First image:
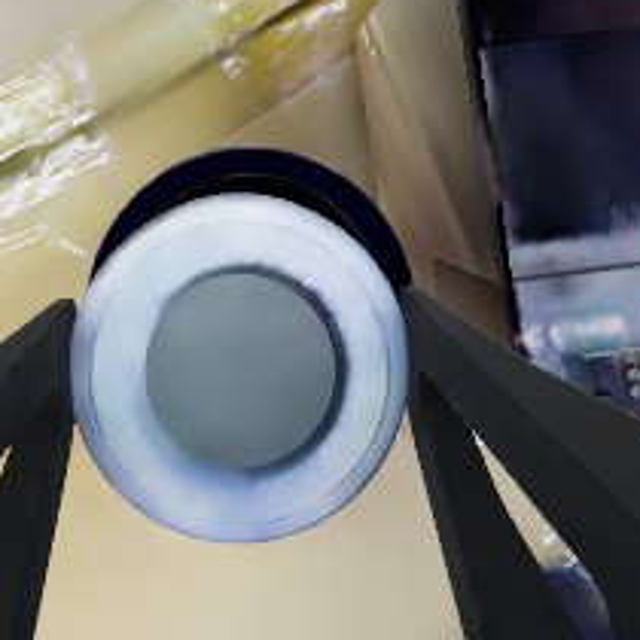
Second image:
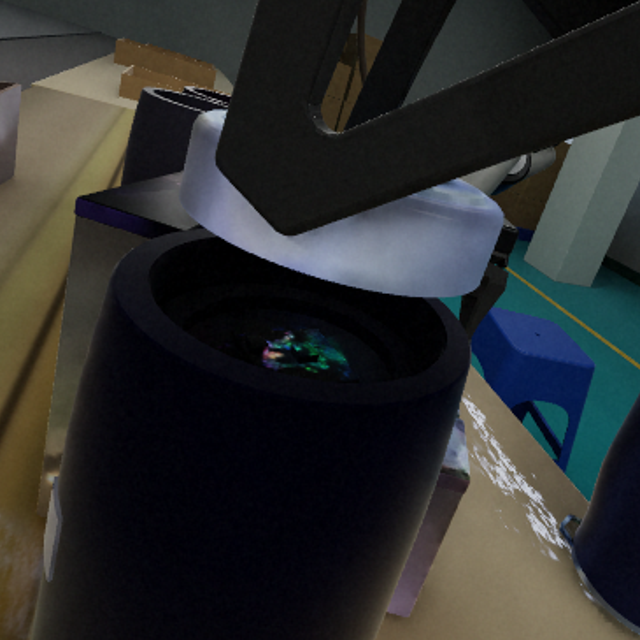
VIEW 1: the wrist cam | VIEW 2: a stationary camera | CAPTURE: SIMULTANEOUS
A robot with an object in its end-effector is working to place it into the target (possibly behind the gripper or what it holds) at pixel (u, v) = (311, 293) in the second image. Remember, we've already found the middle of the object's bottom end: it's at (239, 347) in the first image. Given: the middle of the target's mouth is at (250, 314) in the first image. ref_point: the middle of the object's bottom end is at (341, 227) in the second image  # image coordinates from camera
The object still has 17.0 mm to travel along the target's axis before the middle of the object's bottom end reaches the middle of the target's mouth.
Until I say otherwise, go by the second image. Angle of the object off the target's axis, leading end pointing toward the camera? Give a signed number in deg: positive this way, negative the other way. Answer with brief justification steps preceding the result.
If it were straight, the object would be seen about 74° from end-on
It's seen about 75° from end-on
Its rear end leans 75 - 74 = 1° away from the camera, so its leading end points toward the camera
=> 1
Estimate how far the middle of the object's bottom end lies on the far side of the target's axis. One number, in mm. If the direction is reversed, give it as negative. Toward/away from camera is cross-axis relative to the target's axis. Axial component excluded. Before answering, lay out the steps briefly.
The second image: leading end at (341, 227), target at (311, 293)
The first image: leading end at (239, 347), target at (250, 314)
Let g be the gap along the axis, d the offset away from the second image's camera, and s the offset to the right in the second image
s ≈ 2.1 mm
In the second image it looks 14.2 mm out along the axis: 0.91 g + 0.41 d = 14.2
In the first image it looks -2.4 mm across the axis (right is positive): 0.98 d + 0.2 s = -2.4
Solving: g = 16.9 mm, d = -2.9 mm
=> -2.9
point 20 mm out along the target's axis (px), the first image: (251, 337)
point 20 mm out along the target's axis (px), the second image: (336, 207)
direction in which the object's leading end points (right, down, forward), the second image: [-0.32, 0.91, 0.25]
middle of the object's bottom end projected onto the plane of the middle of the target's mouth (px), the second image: (319, 301)
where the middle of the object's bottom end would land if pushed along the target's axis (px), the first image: (239, 326)
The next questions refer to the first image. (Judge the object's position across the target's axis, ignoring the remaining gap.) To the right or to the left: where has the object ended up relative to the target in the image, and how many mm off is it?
To the left, 2.3 mm
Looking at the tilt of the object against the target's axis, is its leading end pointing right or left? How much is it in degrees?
1° left
